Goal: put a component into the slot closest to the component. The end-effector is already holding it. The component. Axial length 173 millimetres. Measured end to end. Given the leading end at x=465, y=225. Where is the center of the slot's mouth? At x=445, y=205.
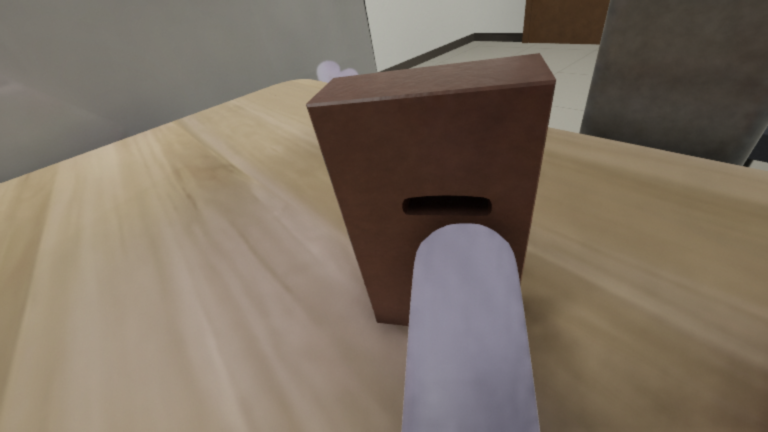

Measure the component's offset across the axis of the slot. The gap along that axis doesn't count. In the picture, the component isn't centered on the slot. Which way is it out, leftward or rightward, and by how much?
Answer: Rightward, 5.0 mm

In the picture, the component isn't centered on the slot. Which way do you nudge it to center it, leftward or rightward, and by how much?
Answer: Leftward, 5.0 mm
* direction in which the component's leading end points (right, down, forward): [0.19, -0.71, 0.68]

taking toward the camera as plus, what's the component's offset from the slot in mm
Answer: +5.3 mm

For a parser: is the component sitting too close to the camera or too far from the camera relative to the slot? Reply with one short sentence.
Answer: It is too close to the camera.
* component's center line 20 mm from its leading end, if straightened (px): x=463, y=303
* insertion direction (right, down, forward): [0.21, -0.64, 0.74]
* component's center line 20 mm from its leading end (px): x=464, y=308
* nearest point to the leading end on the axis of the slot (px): x=441, y=241
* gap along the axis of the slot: 13.4 mm

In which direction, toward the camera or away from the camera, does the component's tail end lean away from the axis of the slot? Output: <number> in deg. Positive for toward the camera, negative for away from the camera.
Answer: -5.0
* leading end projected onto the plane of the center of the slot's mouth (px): x=466, y=190
